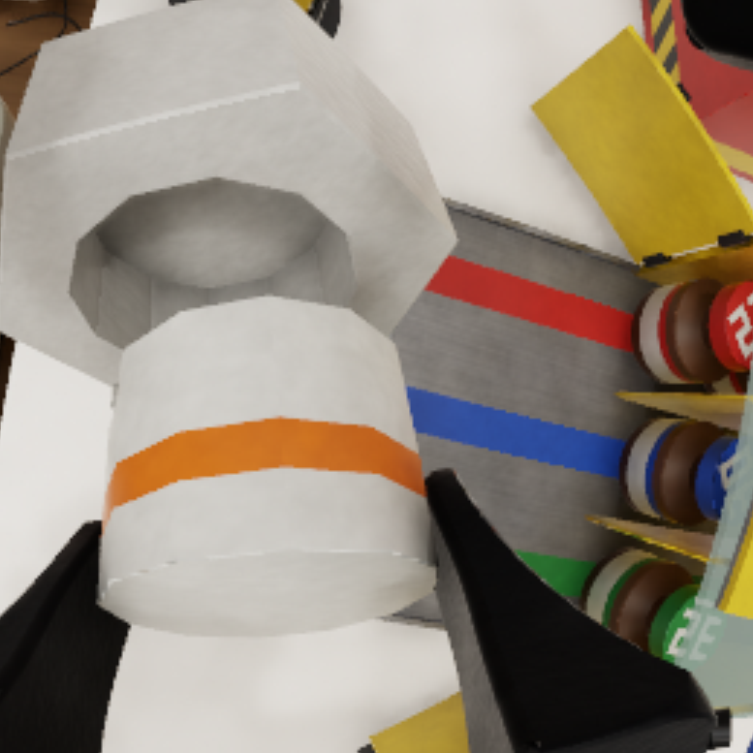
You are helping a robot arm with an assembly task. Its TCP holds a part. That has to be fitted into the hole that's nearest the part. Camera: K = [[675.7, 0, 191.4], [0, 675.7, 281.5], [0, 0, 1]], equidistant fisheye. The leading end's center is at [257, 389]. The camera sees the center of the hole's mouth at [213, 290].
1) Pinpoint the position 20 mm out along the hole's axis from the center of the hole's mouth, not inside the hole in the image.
[216, 364]
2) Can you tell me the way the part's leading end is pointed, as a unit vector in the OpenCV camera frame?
[0.00, -0.75, 0.67]
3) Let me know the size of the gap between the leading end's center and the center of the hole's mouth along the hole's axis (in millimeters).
19.1 mm
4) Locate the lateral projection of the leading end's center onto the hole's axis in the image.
[216, 360]
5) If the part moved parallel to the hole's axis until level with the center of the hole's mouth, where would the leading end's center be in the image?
[251, 321]
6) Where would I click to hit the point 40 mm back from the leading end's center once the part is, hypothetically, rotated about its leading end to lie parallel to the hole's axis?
[269, 564]
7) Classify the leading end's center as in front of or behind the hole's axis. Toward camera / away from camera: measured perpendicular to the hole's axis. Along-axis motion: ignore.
behind
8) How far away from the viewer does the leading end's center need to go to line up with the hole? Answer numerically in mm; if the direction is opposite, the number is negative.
-12.1
